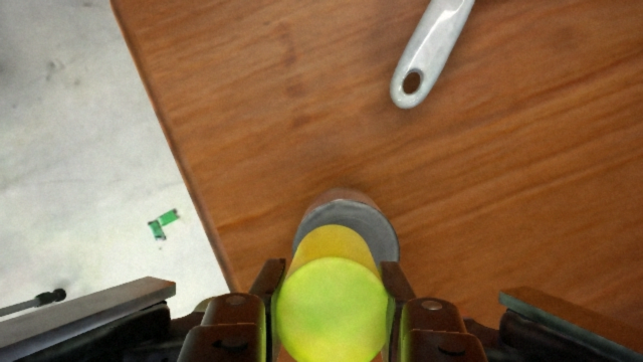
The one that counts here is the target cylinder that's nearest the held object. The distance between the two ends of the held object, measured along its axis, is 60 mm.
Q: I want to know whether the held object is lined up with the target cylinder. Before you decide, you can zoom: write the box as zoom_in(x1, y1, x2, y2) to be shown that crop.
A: zoom_in(260, 132, 490, 362)
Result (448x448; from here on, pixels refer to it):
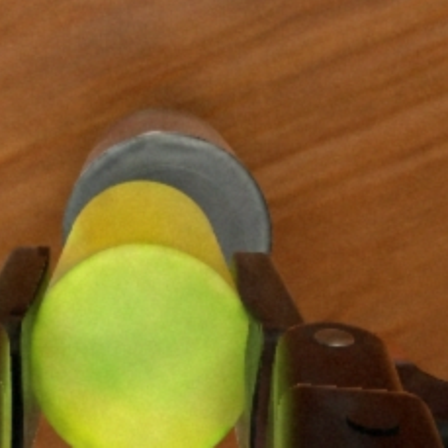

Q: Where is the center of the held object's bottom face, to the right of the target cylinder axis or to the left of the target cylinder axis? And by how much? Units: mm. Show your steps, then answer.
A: Leading end at x=141, y=253, target cylinder at x=166, y=237
Gap along the axis ≈ 5.0 mm
Pushed straight on, it lands at x=142, y=247
Its miss has a component of 24.8 px left
Scale that way ≈ 4.89 px/mm
Offset = 24.8 / 4.89 = 5.1 mm
So: Left, 5.1 mm

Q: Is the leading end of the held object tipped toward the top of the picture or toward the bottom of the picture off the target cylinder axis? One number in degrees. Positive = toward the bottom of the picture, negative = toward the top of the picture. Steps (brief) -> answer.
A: Leading end at x=141, y=253
50 mm back along its center line: x=141, y=335
If it were straight, that would be at x=141, y=343
The difference has a component of 8.8 px toward the top of the picture
At about 6.95 px/mm, that's 8.8 / 6.95 = 1.3 mm
Its tail end leans asin(1.3 / 50) = 1° that way, so its leading end points toward the bottom of the picture
So: 1

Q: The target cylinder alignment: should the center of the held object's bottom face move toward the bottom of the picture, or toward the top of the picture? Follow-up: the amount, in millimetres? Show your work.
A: Leading end at x=141, y=253, target cylinder at x=166, y=237
Gap along the axis ≈ 5.0 mm
Pushed straight on, it lands at x=142, y=247
Its miss has a component of 10.1 px toward the bottom of the picture
Scale that way ≈ 4.82 px/mm
Offset = 10.1 / 4.82 = 2.1 mm
So: Up, 2.1 mm
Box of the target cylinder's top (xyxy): [61, 133, 272, 339]
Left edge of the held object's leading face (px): x=67, y=253
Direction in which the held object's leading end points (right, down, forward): [0.03, -0.04, 1.00]
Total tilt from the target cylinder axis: 1°
